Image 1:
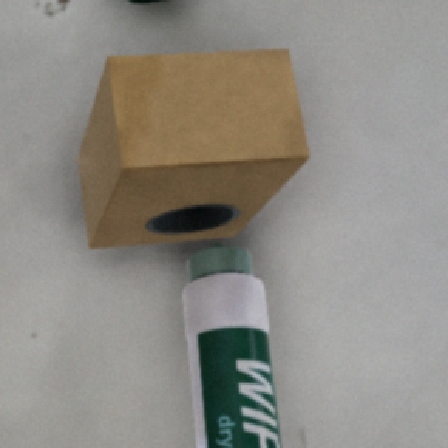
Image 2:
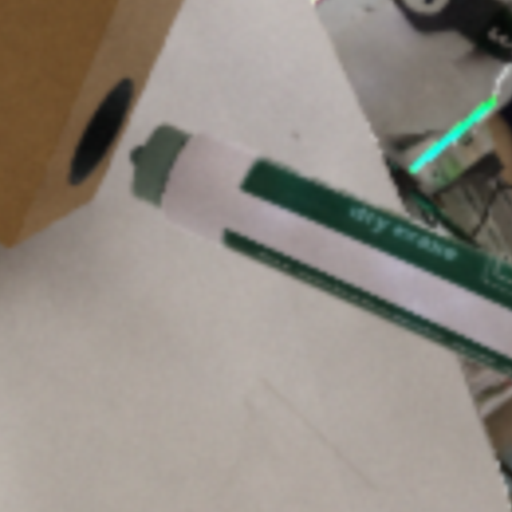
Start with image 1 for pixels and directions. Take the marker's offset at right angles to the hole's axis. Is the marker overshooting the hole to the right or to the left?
right
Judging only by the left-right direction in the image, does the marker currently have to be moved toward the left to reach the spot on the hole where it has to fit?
Yes
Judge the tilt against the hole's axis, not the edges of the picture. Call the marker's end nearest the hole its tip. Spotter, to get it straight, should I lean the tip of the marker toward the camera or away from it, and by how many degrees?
Toward the camera, 9°
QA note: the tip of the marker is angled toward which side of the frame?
Right
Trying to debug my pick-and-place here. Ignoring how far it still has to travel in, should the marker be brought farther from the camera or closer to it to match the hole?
Closer
